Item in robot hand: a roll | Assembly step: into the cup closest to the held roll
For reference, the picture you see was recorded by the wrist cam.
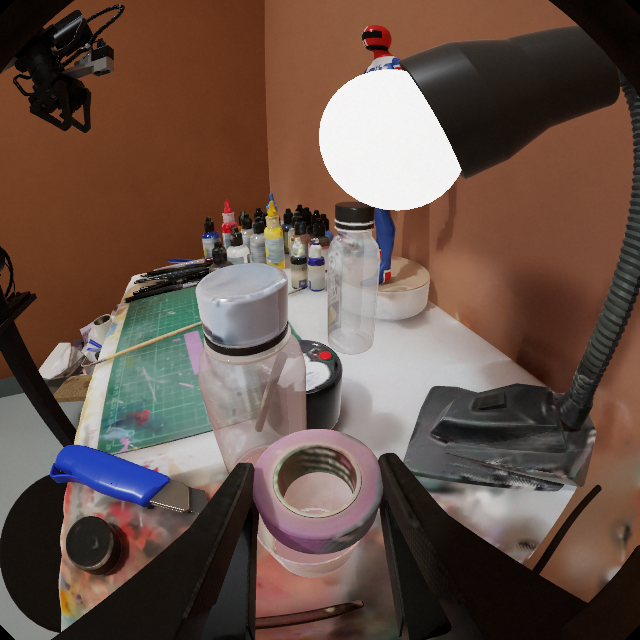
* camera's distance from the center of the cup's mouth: 14.9 cm
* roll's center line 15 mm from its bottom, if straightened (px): (317, 482)
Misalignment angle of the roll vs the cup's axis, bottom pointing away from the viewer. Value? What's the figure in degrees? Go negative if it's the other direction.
-1
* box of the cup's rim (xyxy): [252, 464, 366, 562]
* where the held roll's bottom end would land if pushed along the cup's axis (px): (320, 528)
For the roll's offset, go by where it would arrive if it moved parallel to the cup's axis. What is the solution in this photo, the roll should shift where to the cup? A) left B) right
A
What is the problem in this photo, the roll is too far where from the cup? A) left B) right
B
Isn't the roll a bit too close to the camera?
Yes
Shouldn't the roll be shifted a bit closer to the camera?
No
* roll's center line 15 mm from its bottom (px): (317, 481)
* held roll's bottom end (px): (318, 500)
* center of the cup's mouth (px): (309, 510)
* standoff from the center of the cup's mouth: 32 mm
